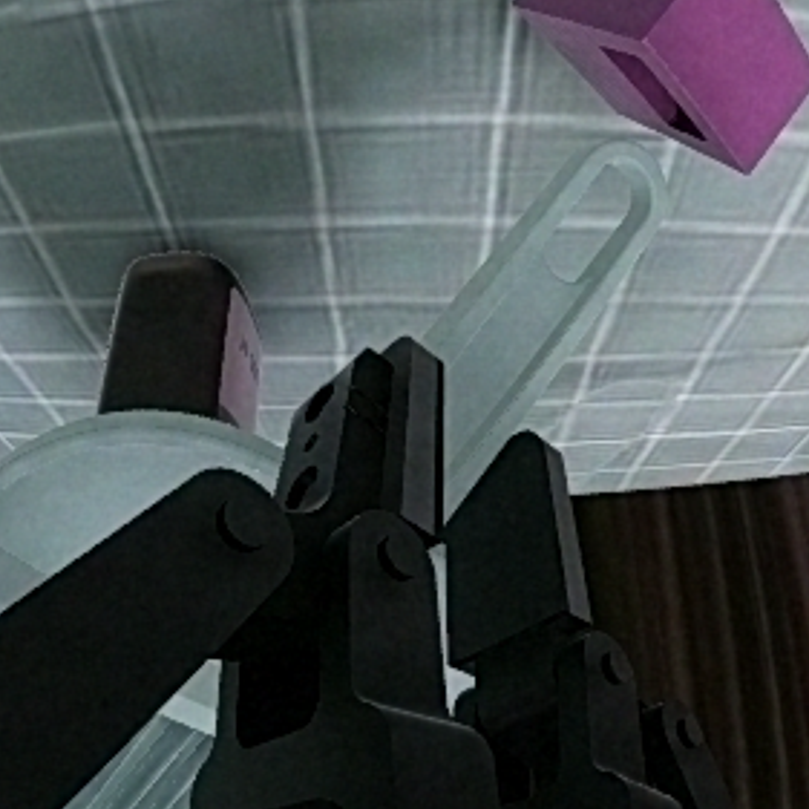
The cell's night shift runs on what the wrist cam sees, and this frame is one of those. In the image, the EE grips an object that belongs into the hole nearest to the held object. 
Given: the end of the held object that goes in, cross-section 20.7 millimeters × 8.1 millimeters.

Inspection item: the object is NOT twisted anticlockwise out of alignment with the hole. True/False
False

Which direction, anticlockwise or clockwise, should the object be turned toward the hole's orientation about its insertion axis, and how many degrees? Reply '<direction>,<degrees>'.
clockwise,14.4

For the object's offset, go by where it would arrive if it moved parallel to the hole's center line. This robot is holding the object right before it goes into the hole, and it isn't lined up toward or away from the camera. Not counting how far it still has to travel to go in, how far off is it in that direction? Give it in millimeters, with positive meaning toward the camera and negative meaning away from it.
-6.3 mm

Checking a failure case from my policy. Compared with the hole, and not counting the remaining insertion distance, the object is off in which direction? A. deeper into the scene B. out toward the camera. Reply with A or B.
A

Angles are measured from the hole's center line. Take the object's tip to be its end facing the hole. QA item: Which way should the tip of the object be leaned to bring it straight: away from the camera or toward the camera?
The tip should be leaned 13.3° toward the camera.

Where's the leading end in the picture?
(644, 155)

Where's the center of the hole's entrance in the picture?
(655, 94)

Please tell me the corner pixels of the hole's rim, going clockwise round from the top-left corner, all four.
(595, 43), (640, 57), (711, 145), (667, 125)

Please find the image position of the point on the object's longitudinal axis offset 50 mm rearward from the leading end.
(477, 373)

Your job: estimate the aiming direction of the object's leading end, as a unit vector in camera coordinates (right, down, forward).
[0.62, -0.78, 0.08]

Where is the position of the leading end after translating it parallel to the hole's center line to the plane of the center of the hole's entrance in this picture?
(672, 118)
